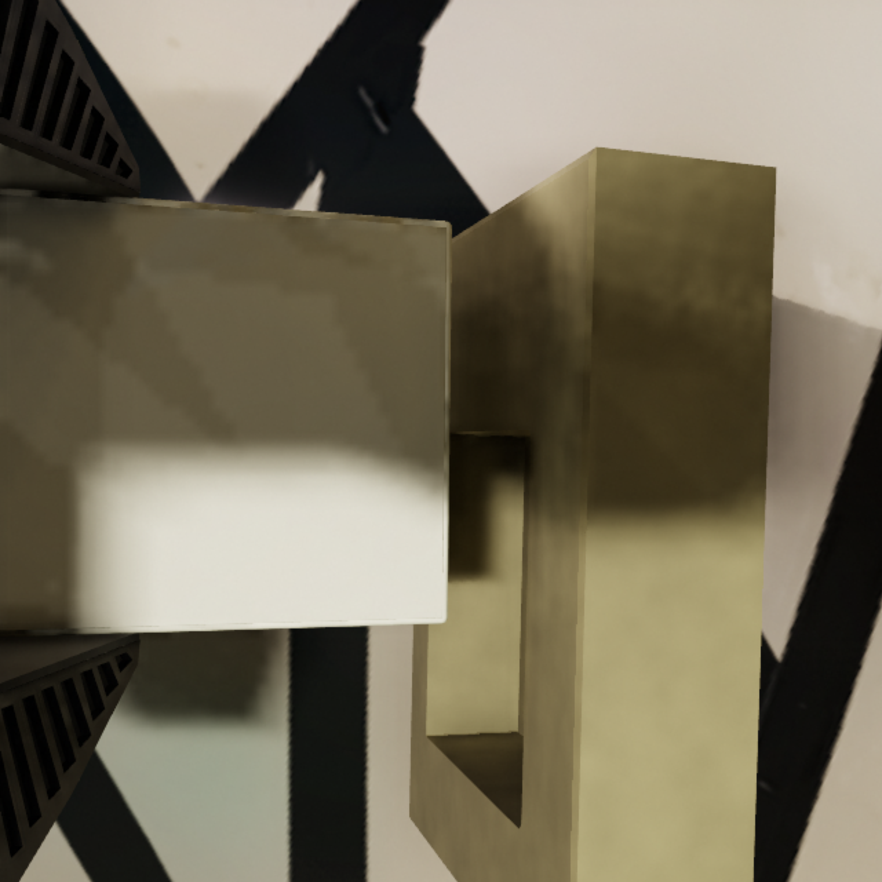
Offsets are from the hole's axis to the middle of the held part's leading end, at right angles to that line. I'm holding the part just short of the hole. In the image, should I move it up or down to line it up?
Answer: down
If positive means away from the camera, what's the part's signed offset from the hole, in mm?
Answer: -7.1 mm
